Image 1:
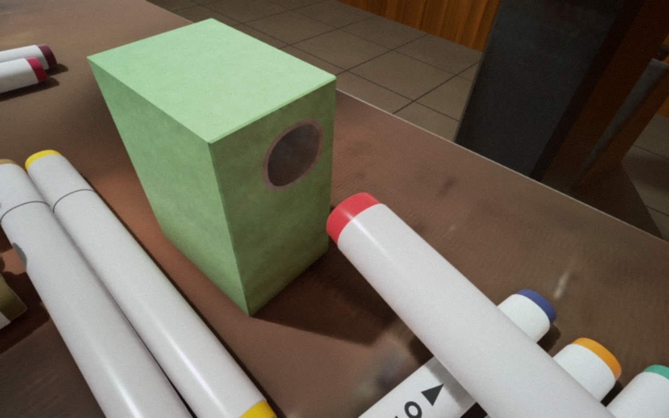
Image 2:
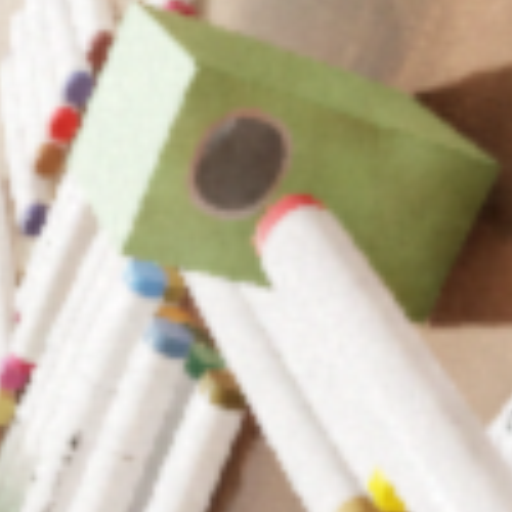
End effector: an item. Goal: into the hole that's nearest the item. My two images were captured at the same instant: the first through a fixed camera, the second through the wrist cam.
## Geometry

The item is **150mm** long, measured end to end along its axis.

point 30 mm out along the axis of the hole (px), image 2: (291, 224)
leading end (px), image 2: (288, 225)
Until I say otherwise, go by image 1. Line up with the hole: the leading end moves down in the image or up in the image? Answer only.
up
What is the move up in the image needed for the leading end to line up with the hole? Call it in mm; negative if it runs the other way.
4.8
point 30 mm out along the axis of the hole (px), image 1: (384, 212)
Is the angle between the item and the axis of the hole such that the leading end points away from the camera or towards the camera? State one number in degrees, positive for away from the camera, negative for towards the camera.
1
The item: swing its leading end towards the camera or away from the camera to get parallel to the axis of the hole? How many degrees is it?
towards, 1°
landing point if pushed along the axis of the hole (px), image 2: (252, 183)
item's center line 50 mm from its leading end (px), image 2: (402, 402)
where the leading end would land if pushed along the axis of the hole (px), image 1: (287, 172)
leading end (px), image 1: (347, 211)
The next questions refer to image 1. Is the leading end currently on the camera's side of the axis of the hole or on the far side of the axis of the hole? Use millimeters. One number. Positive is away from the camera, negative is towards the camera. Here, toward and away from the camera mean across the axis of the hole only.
1.3
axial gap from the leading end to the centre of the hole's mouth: 21.2 mm
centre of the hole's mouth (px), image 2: (240, 164)
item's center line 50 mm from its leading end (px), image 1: (515, 380)
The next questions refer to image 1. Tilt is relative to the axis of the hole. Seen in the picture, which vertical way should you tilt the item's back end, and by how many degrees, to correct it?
Up, 11°
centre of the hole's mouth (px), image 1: (294, 156)
